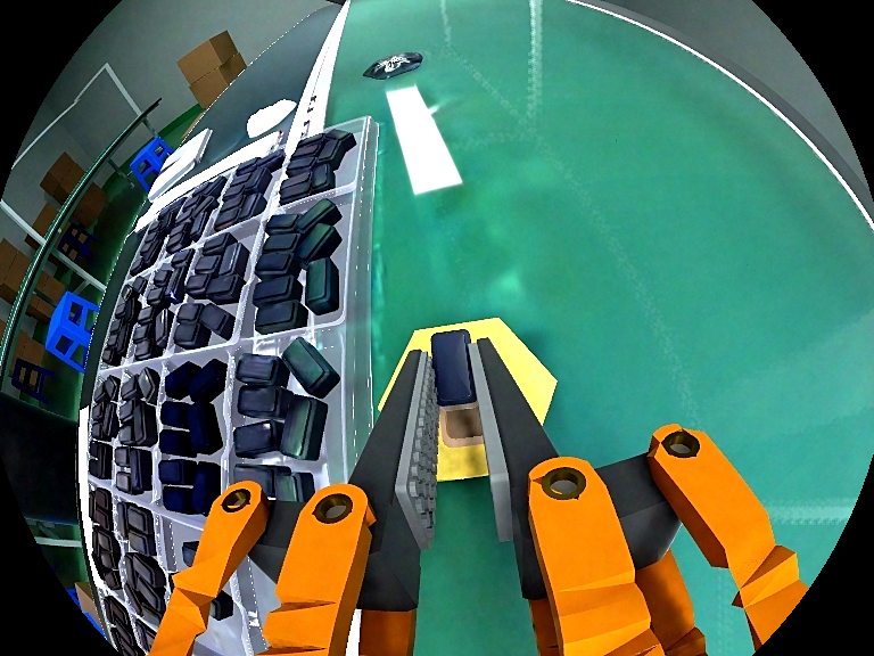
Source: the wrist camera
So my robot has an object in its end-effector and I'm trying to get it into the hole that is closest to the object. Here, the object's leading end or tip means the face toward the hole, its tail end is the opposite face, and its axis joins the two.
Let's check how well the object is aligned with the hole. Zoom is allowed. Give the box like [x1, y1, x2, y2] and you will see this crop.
[380, 260, 570, 450]
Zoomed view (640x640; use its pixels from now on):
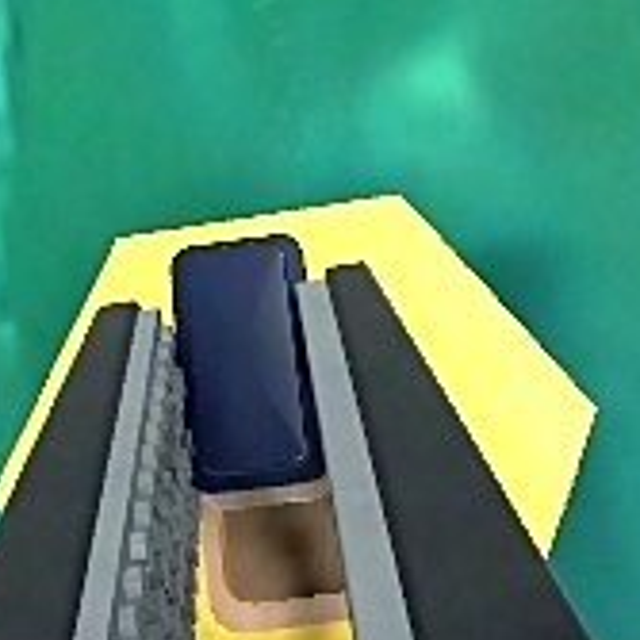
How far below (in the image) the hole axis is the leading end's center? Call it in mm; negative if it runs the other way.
-8
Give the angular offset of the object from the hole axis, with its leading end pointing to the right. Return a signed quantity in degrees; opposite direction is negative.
1.0
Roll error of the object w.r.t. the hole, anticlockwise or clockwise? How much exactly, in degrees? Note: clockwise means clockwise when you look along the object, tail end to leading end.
clockwise, 1.4°
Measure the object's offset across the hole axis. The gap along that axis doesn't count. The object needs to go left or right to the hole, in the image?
Right
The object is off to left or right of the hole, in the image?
Left
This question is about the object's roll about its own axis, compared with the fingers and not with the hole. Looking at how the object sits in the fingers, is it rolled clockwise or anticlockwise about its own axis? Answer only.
clockwise
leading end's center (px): (257, 387)
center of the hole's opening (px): (292, 459)
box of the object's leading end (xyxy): [184, 267, 335, 512]
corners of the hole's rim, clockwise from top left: (196, 341), (352, 317), (394, 583), (227, 607)
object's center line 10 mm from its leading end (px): (247, 361)
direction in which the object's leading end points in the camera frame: [0.16, 0.40, 0.90]
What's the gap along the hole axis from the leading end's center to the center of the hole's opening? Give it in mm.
Hard to tell when looking along the axis: probably 0 to 9 mm. A side view would help.
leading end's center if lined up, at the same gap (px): (291, 456)
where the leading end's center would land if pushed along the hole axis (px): (258, 390)
